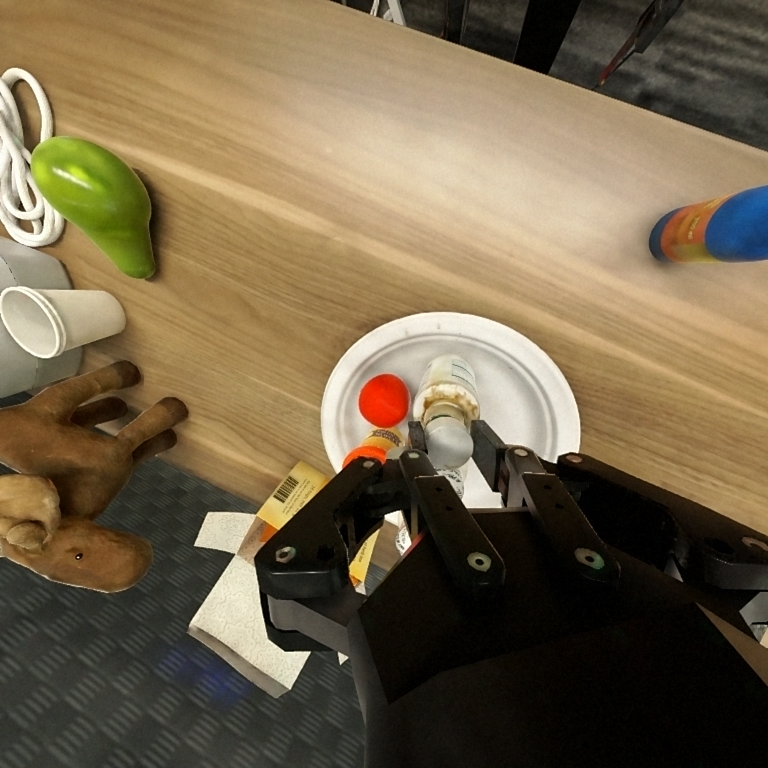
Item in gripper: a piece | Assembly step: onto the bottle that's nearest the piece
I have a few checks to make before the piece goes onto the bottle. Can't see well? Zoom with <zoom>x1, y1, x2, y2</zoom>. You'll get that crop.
<zoom>390, 390, 490, 490</zoom>
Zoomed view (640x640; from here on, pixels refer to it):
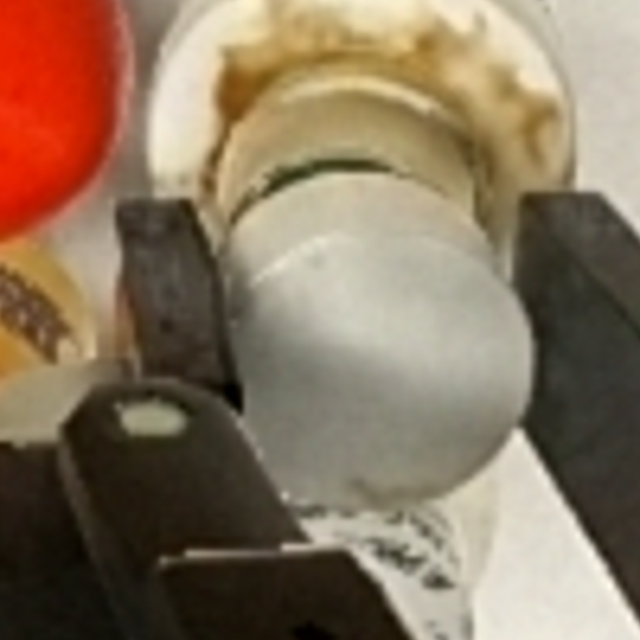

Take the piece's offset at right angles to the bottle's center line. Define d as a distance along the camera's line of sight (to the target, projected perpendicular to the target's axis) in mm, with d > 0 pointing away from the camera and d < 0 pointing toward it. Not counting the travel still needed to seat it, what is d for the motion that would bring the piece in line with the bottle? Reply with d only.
-2.9

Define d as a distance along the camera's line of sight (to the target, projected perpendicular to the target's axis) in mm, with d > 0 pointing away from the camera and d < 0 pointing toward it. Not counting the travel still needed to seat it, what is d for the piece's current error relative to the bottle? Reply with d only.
2.9

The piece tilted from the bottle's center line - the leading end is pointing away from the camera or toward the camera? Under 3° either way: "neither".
away

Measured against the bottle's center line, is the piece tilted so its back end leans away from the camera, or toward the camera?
toward
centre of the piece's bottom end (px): (348, 314)
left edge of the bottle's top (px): (225, 238)
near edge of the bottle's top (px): (357, 146)
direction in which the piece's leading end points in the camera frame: [-0.02, -0.27, 0.96]
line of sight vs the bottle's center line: 29°
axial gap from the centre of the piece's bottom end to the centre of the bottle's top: 5.4 mm
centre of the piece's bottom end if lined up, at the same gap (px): (343, 284)
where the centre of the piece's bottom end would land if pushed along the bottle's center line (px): (351, 283)
